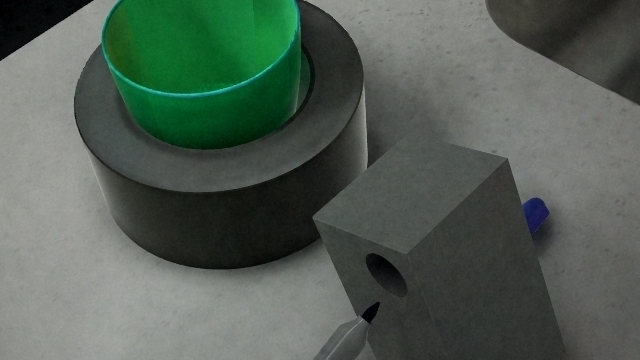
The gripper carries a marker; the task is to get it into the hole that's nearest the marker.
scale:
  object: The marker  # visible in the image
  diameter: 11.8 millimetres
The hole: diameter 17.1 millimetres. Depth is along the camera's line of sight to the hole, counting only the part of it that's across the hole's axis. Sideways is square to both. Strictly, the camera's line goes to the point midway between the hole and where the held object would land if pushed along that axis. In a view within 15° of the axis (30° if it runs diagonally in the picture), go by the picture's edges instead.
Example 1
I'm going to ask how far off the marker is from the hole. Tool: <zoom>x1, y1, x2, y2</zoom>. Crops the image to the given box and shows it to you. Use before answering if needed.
<zoom>290, 220, 430, 360</zoom>
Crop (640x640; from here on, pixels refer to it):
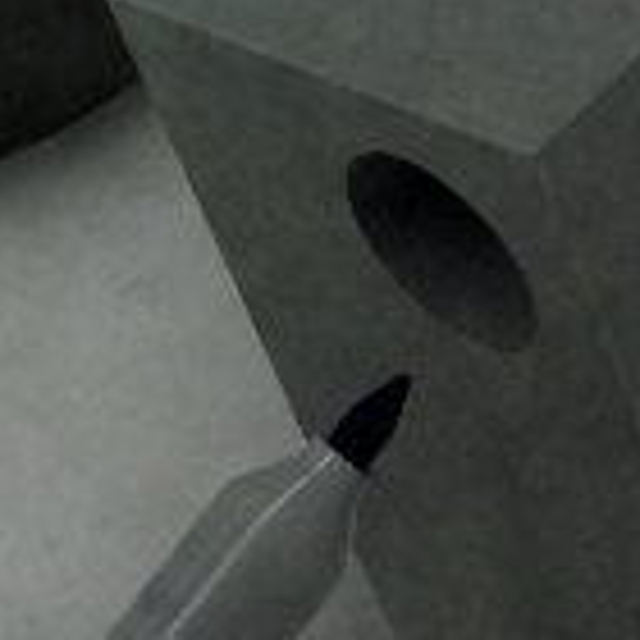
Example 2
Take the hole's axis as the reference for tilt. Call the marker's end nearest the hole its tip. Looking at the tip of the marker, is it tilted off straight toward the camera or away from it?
Toward
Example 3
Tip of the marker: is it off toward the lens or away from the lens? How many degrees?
Toward the lens, 32°
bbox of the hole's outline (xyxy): [346, 152, 537, 351]
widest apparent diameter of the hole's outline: 257 px
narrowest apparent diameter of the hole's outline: 106 px
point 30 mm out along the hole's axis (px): (131, 546)
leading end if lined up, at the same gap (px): (396, 294)
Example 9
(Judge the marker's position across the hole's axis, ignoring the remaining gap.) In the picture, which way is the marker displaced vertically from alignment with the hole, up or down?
Down
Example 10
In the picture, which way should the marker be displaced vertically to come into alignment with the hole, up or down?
Up
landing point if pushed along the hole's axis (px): (451, 333)
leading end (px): (408, 374)
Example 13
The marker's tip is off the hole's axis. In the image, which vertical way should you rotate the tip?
Down
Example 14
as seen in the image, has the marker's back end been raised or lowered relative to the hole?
it's been lowered.
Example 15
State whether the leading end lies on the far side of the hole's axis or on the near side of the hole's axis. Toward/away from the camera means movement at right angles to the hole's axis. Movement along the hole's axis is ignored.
far side
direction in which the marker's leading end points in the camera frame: [0.61, -0.79, -0.09]
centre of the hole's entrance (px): (440, 252)
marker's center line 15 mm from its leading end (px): (274, 545)
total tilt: 33°
